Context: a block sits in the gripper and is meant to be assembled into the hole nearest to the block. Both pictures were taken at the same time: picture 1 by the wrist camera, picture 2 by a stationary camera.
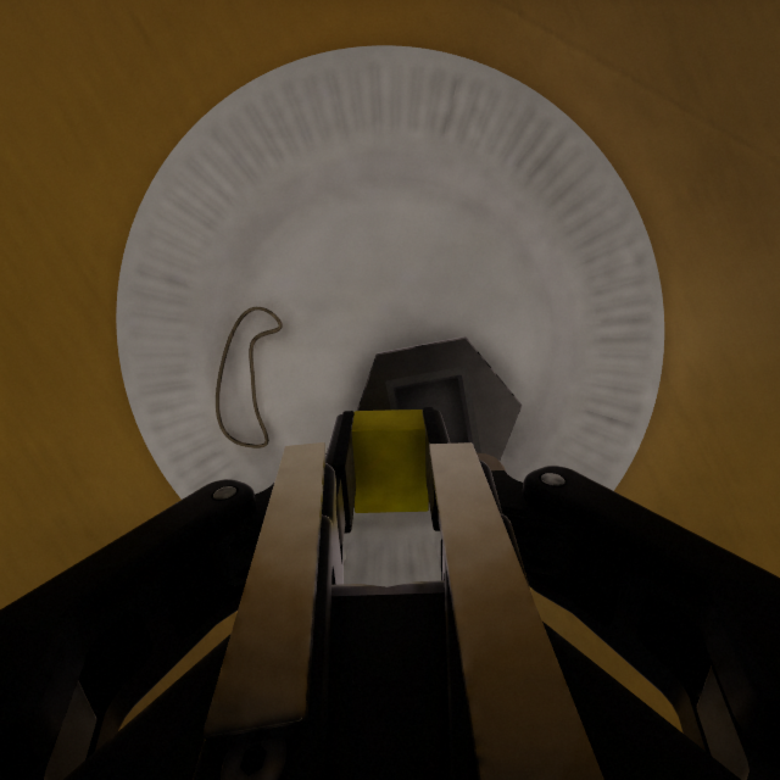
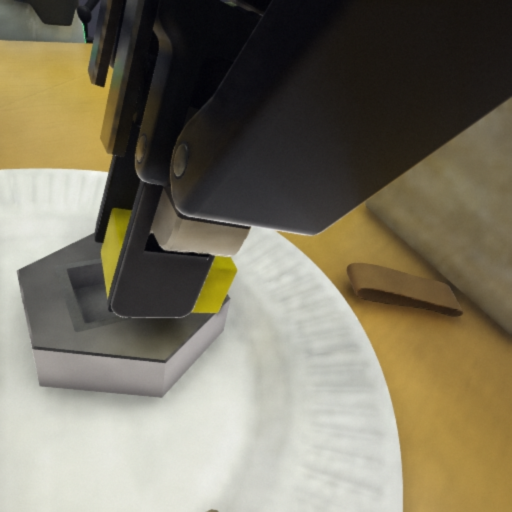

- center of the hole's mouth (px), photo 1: (434, 421)
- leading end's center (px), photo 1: (390, 448)
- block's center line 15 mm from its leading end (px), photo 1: (390, 469)
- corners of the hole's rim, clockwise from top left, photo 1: (393, 387), (461, 374), (475, 455), (408, 467)
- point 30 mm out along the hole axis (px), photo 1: (445, 440)
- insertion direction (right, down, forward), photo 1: [-0.01, -0.12, 0.99]
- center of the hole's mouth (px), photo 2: (127, 283)
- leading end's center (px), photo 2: (158, 283)
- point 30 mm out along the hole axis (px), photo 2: (128, 210)
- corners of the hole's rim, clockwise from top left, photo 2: (65, 268), (160, 252), (188, 298), (84, 323)
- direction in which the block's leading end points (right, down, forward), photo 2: [-0.38, 0.80, 0.47]
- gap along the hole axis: 15.3 mm
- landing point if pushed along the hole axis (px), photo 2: (156, 318)
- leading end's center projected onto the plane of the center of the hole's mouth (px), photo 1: (389, 438)
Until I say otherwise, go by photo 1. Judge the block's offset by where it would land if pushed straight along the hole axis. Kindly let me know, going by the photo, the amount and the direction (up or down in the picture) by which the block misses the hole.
Down, 7.2 mm
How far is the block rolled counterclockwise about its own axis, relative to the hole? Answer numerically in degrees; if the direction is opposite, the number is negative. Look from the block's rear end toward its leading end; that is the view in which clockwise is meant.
-9
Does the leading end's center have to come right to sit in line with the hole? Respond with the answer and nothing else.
yes
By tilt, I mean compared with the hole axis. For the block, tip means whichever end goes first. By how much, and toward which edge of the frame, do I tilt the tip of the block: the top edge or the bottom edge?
12° toward the bottom edge
